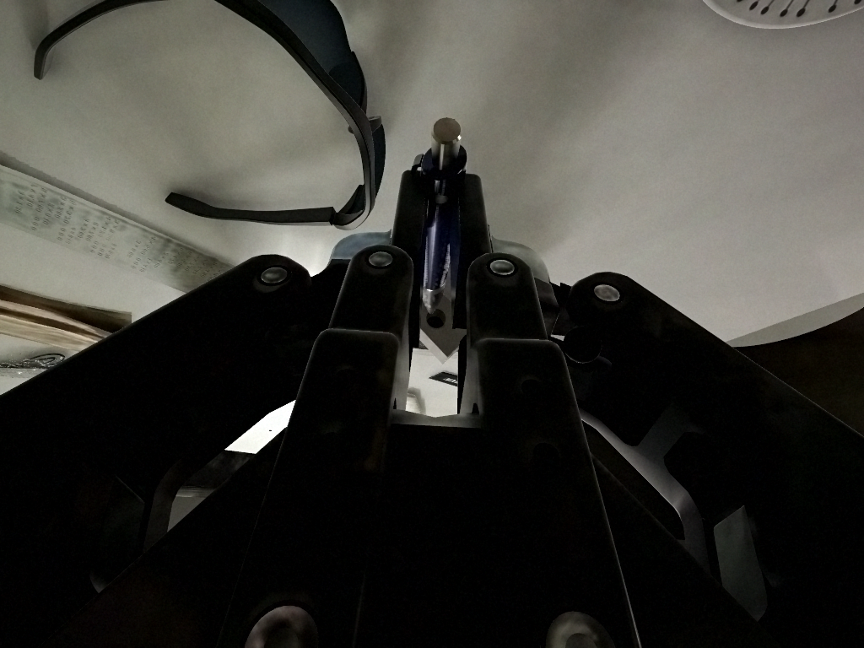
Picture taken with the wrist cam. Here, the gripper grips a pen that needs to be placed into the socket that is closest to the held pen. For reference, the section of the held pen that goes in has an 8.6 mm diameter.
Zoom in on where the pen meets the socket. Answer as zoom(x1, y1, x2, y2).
zoom(380, 270, 480, 370)
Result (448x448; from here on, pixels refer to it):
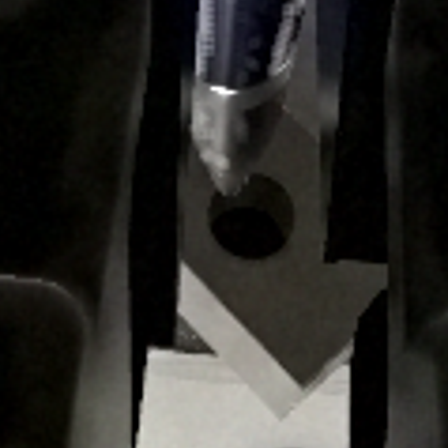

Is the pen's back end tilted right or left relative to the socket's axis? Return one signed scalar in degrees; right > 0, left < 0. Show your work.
Leading end at [227, 188]
50 mm back along its center line: [238, 49]
If it were straight, that would be at [244, 79]
The difference has a component of 5.3 px left
At about 10.39 px/mm, that's 5.3 / 10.39 = 0.5 mm
Its back end leans asin(0.5 / 50) = 1° that way, so its leading end points right
Final answer: -1

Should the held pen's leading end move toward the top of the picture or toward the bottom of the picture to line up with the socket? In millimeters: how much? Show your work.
Leading end at [227, 188], socket at [251, 215]
Gap along the axis ≈ 15.7 mm
Pushed straight in, it lands at [223, 213]
Its miss has a component of 2.5 px toward the top of the picture
Scale that way ≈ 7.56 px/mm
Offset = 2.5 / 7.56 = 0.3 mm
Final answer: 0.3 mm down

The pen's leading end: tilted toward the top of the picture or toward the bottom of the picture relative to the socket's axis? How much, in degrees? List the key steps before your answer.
Leading end at [227, 188]
50 mm back along its center line: [238, 49]
If it were straight, that would be at [244, 79]
The difference has a component of 30.4 px toward the top of the picture
At about 10.05 px/mm, that's 30.4 / 10.05 = 3.0 mm
Its back end leans asin(3.0 / 50) = 3° that way, so its leading end points toward the bottom of the picture
Final answer: 3° down
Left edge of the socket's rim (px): [208, 215]
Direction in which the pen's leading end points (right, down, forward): [-0.03, 0.24, 0.97]
